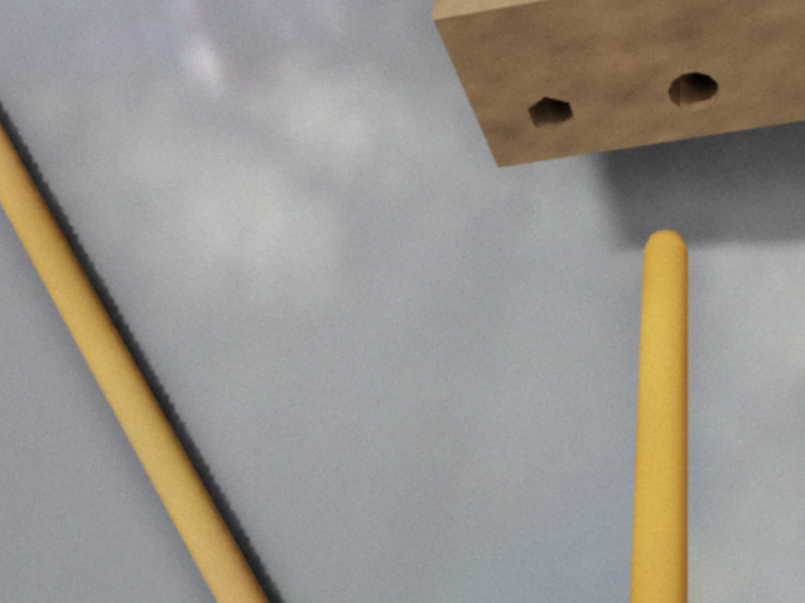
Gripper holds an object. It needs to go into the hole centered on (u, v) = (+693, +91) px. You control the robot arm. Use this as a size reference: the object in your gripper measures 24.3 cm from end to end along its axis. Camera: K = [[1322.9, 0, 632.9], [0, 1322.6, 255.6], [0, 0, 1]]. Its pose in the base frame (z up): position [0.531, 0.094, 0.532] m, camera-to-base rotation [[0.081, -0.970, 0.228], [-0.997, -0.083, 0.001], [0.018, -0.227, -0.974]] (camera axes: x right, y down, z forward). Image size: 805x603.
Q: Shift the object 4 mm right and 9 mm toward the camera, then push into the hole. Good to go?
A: Yes. It's already straight, so go ahead.

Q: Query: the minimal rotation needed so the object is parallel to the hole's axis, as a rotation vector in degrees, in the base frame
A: [0, 2, 0]

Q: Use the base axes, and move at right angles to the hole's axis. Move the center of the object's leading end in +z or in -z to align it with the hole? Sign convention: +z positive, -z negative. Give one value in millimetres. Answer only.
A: 8

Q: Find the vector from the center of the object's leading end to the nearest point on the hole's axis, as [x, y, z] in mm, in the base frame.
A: [4.3, -3.6, 7.8]

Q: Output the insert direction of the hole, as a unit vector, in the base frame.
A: [0.88, 0.04, -0.47]
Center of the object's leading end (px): x=665, y=241
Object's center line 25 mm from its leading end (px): x=663, y=381
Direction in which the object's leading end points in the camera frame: [0.03, -0.77, 0.64]
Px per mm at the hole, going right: 6.5
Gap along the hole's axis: 23 mm
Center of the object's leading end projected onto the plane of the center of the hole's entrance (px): x=666, y=132
